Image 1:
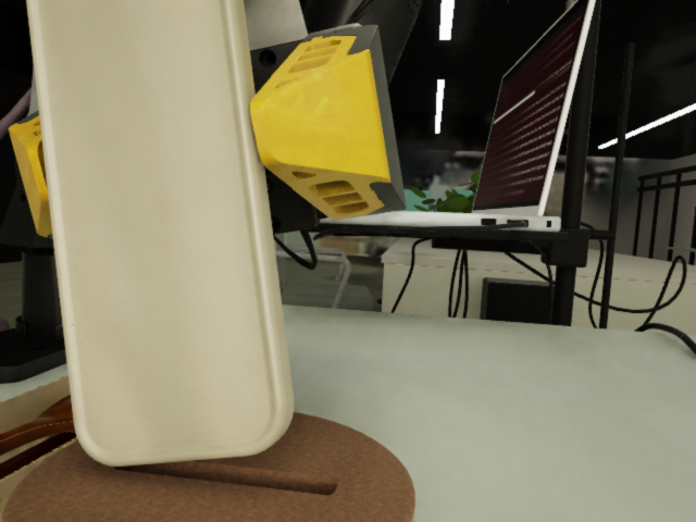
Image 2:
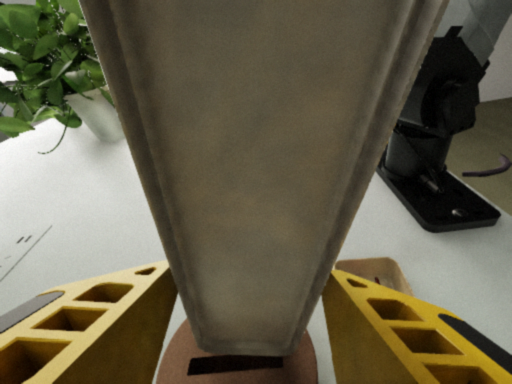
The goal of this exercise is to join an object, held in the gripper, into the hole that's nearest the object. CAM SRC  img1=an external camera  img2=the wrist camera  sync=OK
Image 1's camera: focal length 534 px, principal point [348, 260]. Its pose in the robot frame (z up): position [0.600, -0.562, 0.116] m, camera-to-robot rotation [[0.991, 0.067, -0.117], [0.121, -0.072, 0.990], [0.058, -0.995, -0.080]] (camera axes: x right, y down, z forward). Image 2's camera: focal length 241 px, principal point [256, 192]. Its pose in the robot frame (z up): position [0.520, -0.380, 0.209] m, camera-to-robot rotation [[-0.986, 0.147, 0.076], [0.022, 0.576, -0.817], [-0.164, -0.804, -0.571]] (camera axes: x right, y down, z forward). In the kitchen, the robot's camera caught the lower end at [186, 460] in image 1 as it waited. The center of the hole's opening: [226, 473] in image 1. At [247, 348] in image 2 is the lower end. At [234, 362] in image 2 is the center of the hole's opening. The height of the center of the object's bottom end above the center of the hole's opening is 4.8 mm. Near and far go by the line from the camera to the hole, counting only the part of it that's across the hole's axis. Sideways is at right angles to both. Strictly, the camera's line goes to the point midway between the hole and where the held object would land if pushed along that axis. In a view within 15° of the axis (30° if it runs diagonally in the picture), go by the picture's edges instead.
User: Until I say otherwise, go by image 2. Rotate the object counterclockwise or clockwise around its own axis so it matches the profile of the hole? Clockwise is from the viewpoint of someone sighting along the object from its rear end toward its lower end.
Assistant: counterclockwise
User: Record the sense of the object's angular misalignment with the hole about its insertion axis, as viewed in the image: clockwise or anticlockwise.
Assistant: clockwise
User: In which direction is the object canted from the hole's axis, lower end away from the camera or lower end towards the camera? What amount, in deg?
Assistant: away, 10 deg
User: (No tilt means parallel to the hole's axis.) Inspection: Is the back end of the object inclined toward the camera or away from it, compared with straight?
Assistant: The back end is inclined 10° toward the camera.
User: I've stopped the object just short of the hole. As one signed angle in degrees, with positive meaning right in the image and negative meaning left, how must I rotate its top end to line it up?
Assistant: -8°
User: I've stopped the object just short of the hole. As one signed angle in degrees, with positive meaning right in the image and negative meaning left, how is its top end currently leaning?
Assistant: 8°
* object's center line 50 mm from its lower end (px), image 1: [162, 254]
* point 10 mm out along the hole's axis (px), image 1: [227, 434]
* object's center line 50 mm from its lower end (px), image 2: [249, 310]
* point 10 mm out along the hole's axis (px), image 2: [230, 355]
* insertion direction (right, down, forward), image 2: [0.16, 0.80, 0.57]
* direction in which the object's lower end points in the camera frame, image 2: [-0.04, 0.76, 0.65]
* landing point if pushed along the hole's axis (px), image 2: [248, 351]
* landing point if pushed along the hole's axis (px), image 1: [185, 479]
